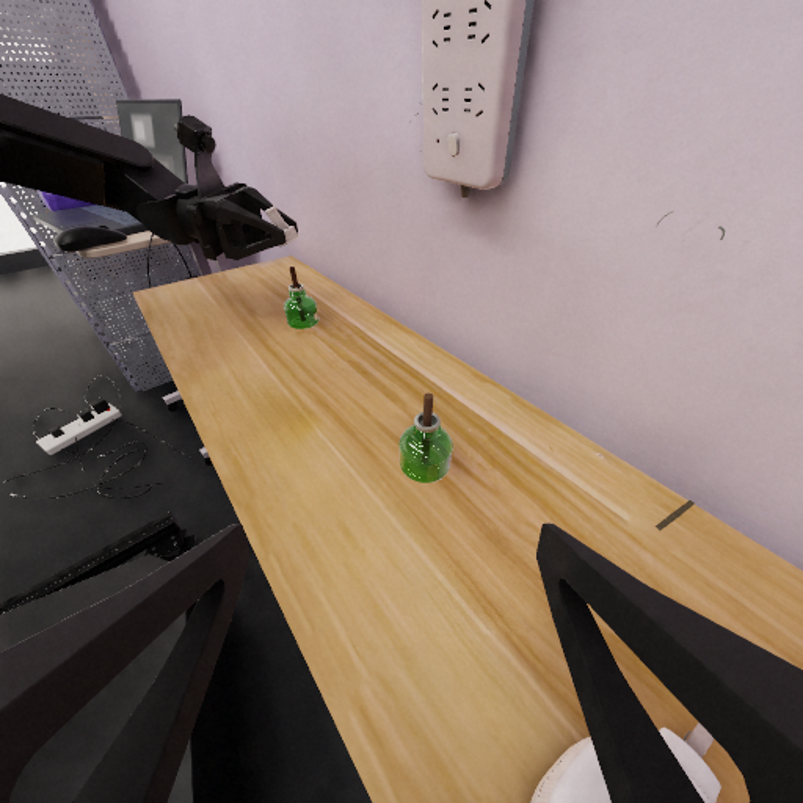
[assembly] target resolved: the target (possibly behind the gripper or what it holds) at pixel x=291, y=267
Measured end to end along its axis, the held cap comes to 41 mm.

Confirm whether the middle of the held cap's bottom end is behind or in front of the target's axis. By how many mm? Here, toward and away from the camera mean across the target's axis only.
Can't tell exactly from this view: somewhere between 9.0 mm in front and 16.0 mm behind. I'd look again from closer, or from another side.

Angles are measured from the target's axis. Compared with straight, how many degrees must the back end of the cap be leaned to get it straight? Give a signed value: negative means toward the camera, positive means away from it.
-9.3°

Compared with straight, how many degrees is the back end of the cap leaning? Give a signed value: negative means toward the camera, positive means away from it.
+9.3°

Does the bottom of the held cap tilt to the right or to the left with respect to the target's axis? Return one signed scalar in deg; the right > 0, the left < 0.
21.0

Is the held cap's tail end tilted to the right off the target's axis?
No
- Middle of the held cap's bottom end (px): [289, 241]
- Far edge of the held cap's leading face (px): [289, 239]
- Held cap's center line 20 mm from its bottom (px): [280, 226]
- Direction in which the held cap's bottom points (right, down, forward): [0.39, 0.71, 0.58]
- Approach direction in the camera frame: [0.01, 0.75, 0.66]
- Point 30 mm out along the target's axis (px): [286, 243]
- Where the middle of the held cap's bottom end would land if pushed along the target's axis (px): [294, 265]
